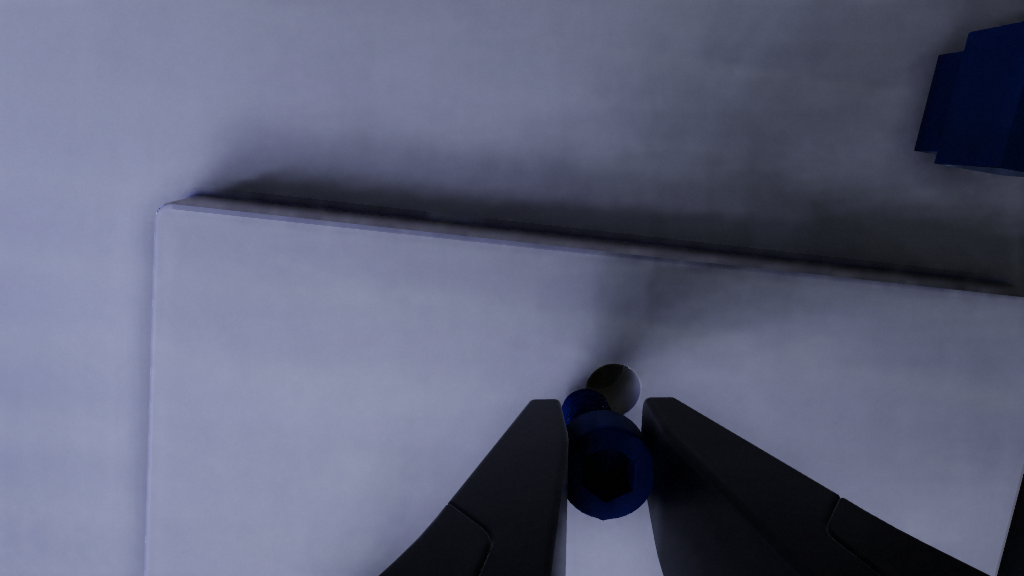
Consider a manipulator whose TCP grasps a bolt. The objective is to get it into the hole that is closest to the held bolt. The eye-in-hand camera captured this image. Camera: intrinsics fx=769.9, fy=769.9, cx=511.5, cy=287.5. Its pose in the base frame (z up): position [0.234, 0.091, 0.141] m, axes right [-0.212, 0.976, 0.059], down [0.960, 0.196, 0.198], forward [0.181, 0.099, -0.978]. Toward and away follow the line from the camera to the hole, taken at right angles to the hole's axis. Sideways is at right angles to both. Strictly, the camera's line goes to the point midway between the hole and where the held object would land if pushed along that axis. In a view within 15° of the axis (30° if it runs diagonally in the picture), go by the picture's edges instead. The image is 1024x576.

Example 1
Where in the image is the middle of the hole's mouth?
[613, 390]
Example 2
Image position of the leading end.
[584, 411]
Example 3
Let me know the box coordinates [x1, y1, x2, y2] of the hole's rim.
[586, 364, 639, 416]
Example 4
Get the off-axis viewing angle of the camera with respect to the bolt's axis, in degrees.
17
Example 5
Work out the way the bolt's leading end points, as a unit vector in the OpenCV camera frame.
[-0.01, -0.12, 0.99]
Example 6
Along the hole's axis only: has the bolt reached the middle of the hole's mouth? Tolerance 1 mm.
yes
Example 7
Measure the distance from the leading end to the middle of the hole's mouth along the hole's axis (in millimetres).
1
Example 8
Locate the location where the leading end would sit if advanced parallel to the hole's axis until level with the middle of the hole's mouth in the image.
[584, 410]
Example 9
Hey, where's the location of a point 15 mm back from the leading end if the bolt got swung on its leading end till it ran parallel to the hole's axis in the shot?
[600, 447]
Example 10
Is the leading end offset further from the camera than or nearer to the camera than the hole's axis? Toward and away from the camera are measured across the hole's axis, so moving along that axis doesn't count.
further
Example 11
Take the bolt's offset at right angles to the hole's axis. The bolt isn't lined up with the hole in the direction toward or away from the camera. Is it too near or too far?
Too far
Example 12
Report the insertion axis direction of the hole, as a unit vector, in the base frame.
[0.00, 0.00, -1.00]
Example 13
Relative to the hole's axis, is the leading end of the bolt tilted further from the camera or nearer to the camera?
further
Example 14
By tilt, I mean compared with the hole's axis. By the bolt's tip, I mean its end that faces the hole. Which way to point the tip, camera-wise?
Toward the camera.
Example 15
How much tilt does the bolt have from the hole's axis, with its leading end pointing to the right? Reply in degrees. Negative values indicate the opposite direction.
0
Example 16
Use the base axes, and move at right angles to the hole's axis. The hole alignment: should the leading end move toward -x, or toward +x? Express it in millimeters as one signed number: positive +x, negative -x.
-4
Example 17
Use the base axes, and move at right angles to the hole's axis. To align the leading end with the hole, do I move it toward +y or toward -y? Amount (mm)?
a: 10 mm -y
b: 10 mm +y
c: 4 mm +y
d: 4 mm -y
c
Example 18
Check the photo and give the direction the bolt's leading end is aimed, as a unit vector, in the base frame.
[0.06, 0.06, -1.00]
